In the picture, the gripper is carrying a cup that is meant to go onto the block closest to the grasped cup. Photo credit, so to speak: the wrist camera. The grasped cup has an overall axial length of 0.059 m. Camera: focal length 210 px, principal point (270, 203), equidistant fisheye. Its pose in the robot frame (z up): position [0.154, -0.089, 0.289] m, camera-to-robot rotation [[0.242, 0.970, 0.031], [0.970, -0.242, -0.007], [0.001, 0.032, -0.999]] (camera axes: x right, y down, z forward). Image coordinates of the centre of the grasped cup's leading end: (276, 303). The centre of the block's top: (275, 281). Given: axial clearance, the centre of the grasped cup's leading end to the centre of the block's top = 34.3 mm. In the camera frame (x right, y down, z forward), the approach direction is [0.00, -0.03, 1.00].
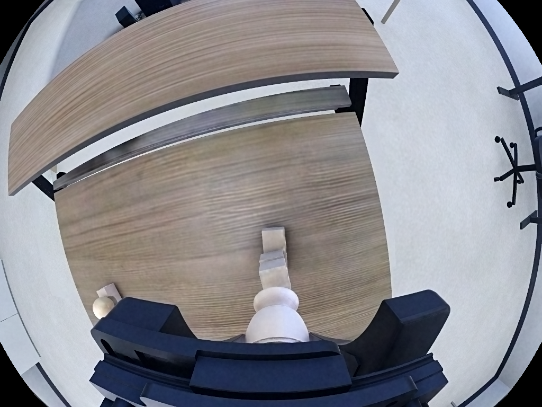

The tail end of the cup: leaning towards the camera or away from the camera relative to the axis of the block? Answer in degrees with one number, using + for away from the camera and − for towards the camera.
+15
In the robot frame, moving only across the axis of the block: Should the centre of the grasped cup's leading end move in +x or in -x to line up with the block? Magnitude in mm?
7 mm -x
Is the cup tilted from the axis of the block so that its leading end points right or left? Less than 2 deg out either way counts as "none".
none
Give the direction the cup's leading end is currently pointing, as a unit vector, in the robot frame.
[-0.25, 0.06, -0.97]
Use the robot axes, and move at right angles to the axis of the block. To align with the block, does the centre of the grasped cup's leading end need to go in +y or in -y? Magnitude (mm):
2 mm +y
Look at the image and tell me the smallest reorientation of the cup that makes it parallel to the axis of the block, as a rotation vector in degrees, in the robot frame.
[-4, -14, 0]
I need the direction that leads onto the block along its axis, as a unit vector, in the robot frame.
[0.00, 0.00, -1.00]
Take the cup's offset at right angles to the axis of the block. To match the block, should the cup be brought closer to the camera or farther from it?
Closer
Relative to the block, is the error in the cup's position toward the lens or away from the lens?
Away from the lens
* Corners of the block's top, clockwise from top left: (258, 271), (285, 265), (291, 290), (265, 296)
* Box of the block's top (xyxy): [258, 265, 291, 296]
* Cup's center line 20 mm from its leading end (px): (276, 318)
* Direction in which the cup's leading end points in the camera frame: [0.00, -0.29, 0.96]
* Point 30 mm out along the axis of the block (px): (275, 293)
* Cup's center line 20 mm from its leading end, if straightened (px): (276, 314)
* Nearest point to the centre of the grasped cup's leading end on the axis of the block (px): (276, 295)
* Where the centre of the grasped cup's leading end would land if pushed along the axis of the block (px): (275, 287)
